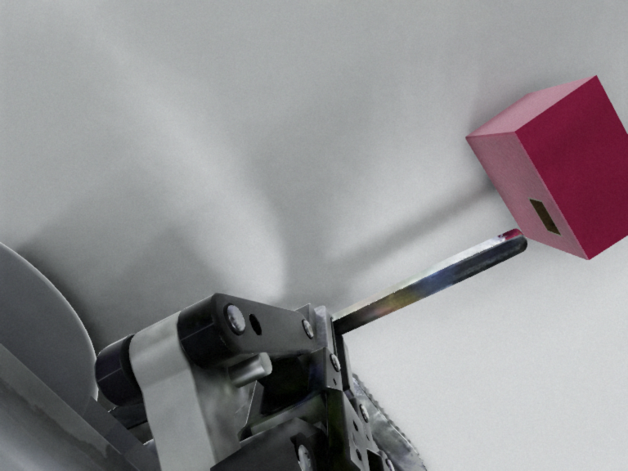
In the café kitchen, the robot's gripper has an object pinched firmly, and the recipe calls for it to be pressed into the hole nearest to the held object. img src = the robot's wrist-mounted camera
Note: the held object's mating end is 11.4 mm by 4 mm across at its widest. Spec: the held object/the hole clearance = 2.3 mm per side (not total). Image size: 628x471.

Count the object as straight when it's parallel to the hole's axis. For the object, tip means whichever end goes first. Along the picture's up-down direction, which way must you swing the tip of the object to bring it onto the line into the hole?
Upward
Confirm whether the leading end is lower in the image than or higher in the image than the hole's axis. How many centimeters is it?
0.24 cm lower
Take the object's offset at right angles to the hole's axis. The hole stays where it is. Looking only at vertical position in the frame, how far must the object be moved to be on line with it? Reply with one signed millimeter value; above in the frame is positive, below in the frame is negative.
+2.4 mm
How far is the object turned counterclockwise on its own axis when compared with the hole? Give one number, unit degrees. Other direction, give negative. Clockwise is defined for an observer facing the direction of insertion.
-23.1
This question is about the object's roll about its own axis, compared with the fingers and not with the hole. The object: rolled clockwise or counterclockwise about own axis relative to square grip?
Clockwise
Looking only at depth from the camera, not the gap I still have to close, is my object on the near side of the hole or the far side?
It's on the far side.
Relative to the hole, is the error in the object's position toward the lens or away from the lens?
Away from the lens
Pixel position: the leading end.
[524, 237]
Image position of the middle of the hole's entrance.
[544, 216]
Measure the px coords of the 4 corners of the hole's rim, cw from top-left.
[528, 198], [541, 201], [561, 235], [547, 231]
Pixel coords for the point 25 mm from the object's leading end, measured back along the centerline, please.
[464, 264]
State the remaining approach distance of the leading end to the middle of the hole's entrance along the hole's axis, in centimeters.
0.96 cm
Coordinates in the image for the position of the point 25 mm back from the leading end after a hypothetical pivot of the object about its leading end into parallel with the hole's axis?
[470, 273]
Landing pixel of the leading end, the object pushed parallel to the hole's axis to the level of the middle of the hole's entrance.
[545, 223]
